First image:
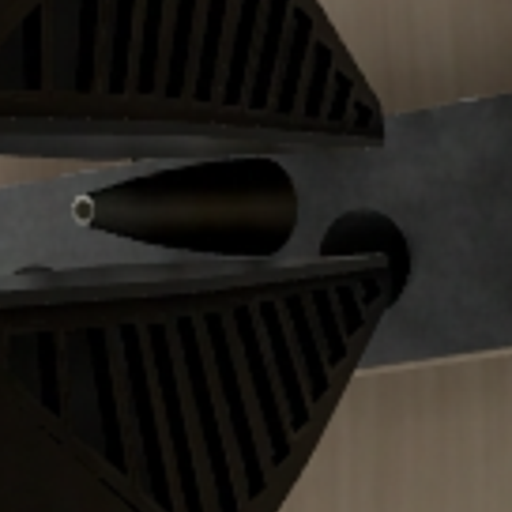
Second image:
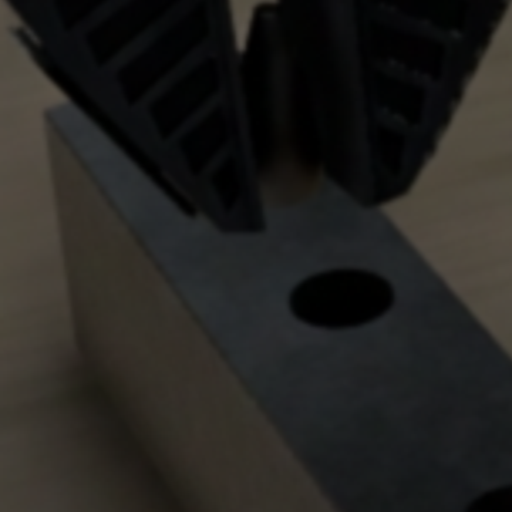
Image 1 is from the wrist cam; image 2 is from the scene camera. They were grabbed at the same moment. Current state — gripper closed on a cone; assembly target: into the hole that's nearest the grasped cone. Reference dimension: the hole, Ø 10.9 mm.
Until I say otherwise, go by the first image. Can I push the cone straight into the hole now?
Not yet. Tilt the cone's tail end 5° toward the viewer, pivoting on its leading end. Move the cone 5.6 mm toward the bottom of the picture. Then slide it straight in.
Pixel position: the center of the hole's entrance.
(363, 262)
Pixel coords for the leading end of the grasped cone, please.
(260, 206)
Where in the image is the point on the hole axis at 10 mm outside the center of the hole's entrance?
(297, 265)
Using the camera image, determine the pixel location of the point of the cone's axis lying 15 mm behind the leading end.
(131, 209)
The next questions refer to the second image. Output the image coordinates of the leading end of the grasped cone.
(276, 180)
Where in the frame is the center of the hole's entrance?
(341, 298)
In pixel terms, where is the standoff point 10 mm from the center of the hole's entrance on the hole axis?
(334, 215)
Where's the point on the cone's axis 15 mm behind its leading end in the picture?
(269, 53)
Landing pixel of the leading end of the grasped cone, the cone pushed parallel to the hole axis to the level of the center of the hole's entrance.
(287, 308)
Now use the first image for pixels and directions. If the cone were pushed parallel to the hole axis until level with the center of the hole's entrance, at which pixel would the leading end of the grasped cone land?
(365, 207)
